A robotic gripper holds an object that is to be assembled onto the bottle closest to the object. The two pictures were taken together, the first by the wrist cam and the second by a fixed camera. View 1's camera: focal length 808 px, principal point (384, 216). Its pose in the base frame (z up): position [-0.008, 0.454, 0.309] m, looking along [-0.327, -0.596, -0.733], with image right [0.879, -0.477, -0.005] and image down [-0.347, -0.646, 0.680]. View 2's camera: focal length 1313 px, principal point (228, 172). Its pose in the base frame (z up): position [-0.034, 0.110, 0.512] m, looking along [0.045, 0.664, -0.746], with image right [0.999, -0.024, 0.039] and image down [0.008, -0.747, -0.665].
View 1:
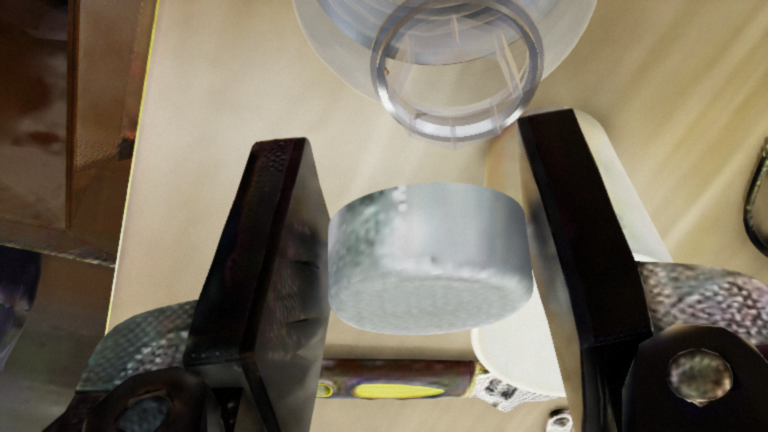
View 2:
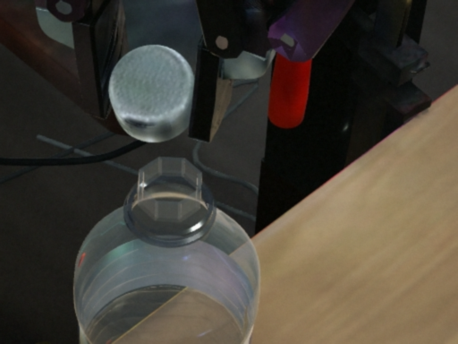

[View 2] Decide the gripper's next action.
Tilt the object's tail end 7.5 degrees right and 21.7 degrees farther from the camera, pivoting on its leading end. Move the object 0.4 cm right and 0.4 cm closer to the camera. Then guide it straight on.
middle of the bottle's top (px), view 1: (455, 98)
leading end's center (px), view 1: (426, 227)
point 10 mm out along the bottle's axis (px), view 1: (459, 136)
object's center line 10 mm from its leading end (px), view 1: (432, 300)
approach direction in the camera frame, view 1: [0.00, -0.68, 0.73]
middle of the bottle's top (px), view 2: (169, 180)
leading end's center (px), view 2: (155, 101)
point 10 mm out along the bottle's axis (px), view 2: (170, 159)
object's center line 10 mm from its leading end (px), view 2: (151, 87)
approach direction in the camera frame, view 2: [-0.04, 0.66, 0.75]
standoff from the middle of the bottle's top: 3.1 cm
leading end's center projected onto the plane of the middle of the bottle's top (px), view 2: (156, 171)
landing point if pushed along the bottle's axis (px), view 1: (419, 91)

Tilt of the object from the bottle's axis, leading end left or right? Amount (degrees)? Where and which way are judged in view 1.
1.2 degrees left
